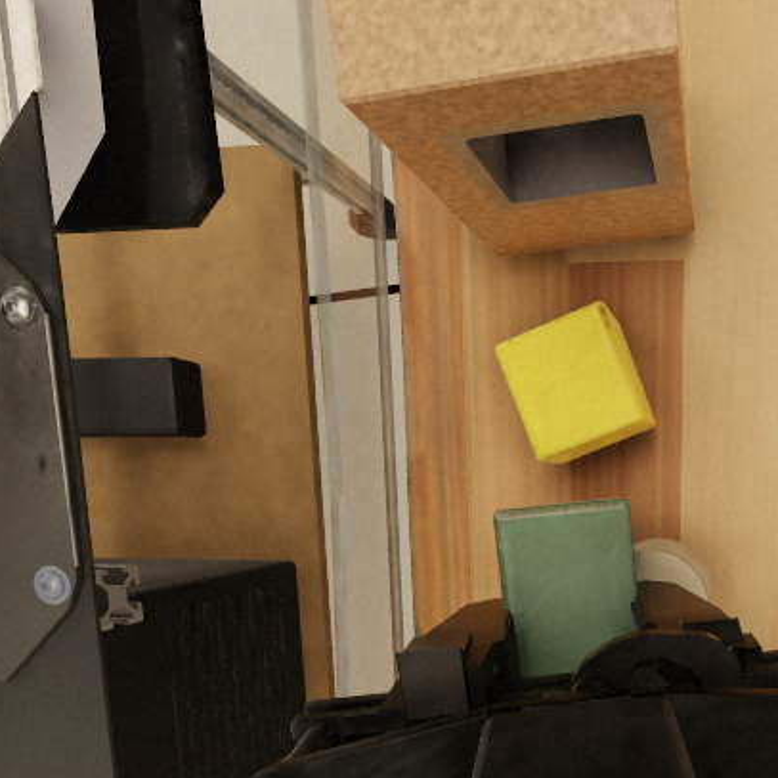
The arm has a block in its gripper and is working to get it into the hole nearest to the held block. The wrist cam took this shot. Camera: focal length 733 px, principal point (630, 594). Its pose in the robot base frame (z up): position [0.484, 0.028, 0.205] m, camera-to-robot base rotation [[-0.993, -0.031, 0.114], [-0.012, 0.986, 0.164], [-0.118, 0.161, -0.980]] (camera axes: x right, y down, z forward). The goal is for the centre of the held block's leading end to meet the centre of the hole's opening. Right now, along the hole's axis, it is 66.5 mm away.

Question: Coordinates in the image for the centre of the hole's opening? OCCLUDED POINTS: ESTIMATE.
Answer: (569, 163)

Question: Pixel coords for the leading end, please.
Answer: (563, 503)

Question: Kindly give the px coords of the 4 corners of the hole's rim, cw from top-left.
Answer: (463, 139), (642, 112), (657, 183), (511, 203)

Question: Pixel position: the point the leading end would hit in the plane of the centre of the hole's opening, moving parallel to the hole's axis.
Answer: (534, 199)

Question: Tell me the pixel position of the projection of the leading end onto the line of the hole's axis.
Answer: (599, 501)

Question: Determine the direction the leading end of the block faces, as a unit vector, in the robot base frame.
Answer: [0.11, -0.99, -0.01]

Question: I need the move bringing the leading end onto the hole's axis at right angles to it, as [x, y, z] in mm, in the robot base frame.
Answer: [-10.9, -1.0, 15.2]

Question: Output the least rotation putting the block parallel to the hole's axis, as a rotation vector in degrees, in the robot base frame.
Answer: [-1, 0, -1]

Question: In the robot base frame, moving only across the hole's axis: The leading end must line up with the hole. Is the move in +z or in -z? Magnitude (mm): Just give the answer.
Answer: 15.2 mm +z

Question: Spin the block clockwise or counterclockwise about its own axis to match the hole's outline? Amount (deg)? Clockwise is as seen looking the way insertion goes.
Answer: 9 degrees counterclockwise

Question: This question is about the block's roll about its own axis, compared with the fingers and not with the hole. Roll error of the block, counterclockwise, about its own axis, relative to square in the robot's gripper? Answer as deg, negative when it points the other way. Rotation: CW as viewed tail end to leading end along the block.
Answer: 2

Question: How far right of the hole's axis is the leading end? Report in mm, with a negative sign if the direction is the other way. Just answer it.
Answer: -7.9

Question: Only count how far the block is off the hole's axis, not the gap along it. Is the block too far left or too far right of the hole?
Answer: left

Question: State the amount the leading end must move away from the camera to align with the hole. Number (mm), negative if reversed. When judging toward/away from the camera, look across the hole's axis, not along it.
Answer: -17.0

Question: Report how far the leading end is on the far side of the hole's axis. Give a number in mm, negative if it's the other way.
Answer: 17.0

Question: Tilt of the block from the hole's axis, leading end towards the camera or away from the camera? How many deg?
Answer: 1 degree away
